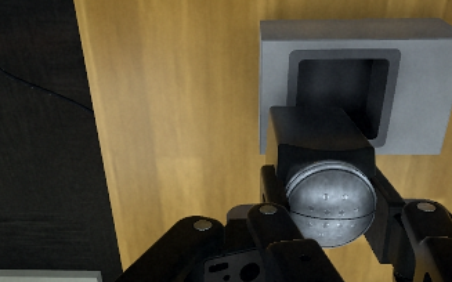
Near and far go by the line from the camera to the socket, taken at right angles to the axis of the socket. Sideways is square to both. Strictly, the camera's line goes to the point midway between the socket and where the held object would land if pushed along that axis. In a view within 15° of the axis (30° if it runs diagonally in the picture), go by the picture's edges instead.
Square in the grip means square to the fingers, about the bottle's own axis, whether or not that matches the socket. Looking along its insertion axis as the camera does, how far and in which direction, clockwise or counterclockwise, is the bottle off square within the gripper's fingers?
It's 2° clockwise off square in the fingers.
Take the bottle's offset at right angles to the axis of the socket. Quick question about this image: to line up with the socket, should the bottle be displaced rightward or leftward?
It should be displaced rightward.
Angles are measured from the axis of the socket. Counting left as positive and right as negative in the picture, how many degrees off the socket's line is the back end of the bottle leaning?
-4°
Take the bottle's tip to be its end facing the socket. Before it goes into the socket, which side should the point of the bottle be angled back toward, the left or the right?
It should be angled back toward the right.
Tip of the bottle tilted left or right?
Left
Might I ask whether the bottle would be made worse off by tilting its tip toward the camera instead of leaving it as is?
No
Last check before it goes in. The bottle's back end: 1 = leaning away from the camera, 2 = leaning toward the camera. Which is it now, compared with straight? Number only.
2
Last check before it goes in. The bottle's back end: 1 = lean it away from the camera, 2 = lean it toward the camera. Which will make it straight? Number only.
1
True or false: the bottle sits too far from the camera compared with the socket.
True
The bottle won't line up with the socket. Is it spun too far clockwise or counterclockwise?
It's spun 3° too far clockwise.
